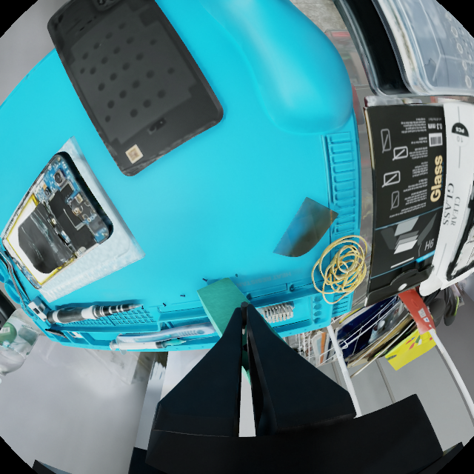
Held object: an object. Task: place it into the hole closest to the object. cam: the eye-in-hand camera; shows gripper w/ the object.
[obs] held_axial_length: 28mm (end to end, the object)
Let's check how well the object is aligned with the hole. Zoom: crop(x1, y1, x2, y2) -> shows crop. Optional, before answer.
crop(190, 280, 290, 380)
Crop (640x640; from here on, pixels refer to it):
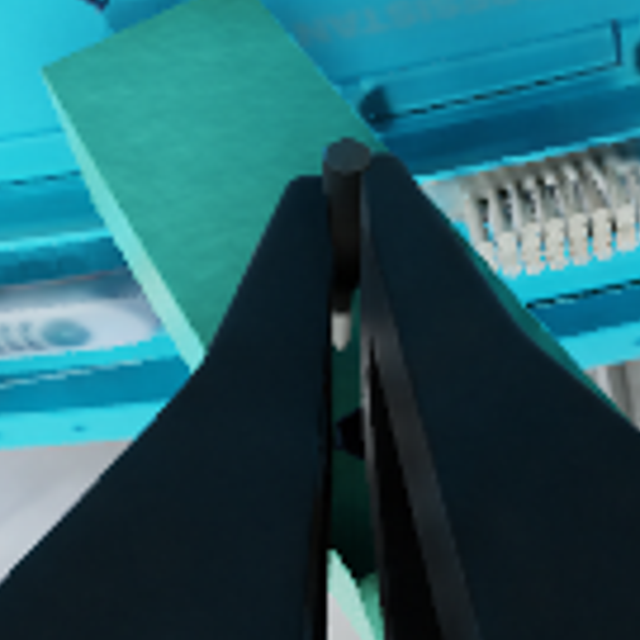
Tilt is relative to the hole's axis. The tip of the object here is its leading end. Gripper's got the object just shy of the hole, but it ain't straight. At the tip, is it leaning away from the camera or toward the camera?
Away
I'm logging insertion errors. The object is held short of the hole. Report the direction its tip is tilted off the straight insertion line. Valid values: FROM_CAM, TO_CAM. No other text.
FROM_CAM
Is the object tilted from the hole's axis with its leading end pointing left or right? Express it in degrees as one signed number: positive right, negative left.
-9
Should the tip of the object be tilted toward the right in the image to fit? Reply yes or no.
yes
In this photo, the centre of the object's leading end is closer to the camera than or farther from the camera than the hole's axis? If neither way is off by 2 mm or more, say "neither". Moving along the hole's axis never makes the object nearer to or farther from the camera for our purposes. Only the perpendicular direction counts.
farther
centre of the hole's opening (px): [362, 432]
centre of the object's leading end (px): [340, 345]
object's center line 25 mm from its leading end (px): [346, 174]
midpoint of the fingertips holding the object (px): [342, 219]
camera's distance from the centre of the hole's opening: 12.7 cm
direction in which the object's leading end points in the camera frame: [0.00, 0.86, 0.50]
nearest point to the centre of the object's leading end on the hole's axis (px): [360, 426]
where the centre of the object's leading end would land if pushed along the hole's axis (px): [342, 352]
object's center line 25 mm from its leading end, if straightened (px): [293, 175]
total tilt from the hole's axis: 10 deg
